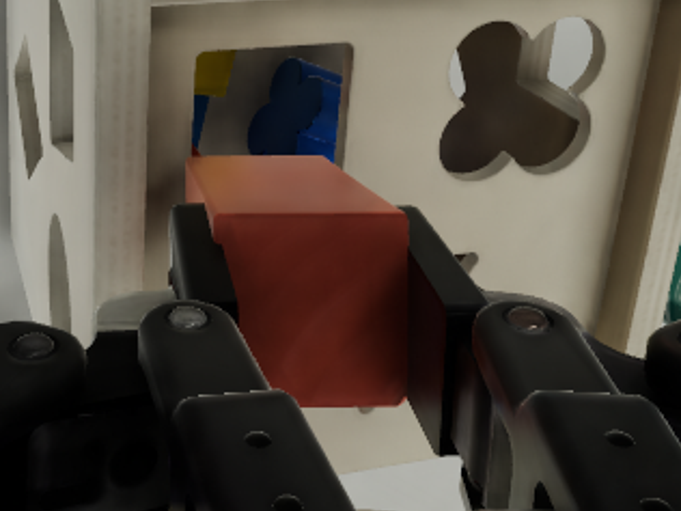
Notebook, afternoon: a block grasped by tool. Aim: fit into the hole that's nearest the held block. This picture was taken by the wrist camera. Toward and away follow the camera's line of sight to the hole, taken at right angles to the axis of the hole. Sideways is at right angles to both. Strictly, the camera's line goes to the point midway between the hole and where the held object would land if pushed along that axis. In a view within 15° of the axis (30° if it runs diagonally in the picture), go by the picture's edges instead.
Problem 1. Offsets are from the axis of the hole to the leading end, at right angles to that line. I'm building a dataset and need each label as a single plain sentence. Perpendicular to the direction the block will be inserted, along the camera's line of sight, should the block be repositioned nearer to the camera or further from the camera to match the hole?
It should be repositioned nearer to the camera.
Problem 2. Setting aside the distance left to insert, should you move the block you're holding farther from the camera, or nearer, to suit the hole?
Nearer
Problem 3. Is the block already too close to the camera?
No
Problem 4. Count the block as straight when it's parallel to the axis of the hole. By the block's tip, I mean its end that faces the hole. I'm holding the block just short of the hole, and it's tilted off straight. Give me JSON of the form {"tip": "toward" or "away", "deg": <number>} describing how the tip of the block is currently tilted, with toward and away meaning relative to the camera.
{"tip": "away", "deg": 22}
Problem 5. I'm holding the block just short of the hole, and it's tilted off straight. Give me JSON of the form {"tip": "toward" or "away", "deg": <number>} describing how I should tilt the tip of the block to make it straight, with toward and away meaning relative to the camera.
{"tip": "toward", "deg": 22}
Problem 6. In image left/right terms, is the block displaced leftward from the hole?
Yes
